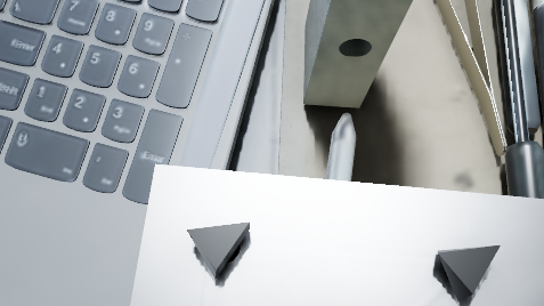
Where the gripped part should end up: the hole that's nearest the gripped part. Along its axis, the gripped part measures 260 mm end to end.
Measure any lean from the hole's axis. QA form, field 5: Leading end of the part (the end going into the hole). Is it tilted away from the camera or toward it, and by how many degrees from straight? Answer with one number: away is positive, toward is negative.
15°

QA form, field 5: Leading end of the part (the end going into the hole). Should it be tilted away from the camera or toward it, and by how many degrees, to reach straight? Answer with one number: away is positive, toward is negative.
-15°

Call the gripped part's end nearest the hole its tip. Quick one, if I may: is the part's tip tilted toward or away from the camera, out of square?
Away

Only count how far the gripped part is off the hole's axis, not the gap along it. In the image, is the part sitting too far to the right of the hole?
No

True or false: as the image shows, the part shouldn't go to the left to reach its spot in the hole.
True

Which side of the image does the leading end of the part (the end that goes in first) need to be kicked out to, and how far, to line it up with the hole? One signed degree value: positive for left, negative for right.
6°

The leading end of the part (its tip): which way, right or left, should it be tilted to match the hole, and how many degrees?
Left, 6°
